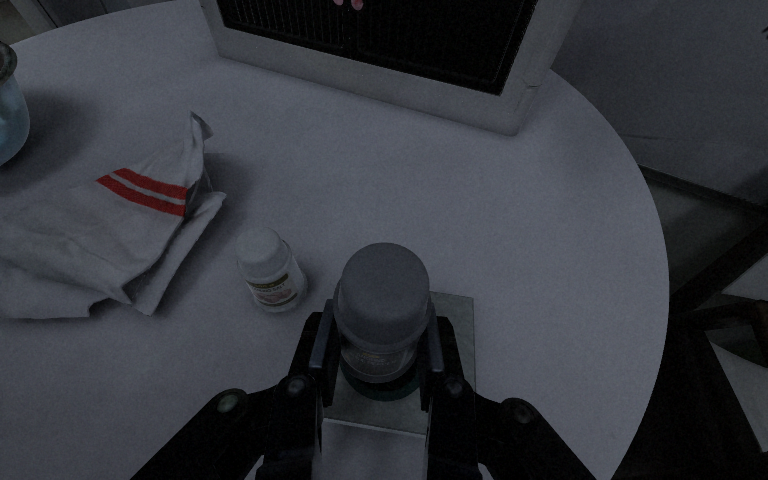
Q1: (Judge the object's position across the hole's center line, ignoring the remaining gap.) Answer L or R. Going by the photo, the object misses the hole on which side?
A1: L

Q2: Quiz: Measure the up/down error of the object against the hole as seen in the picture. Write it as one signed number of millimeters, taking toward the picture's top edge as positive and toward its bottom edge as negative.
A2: -3.2 mm

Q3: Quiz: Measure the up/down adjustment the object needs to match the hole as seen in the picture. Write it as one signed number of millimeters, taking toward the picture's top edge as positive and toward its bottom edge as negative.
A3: +3.2 mm
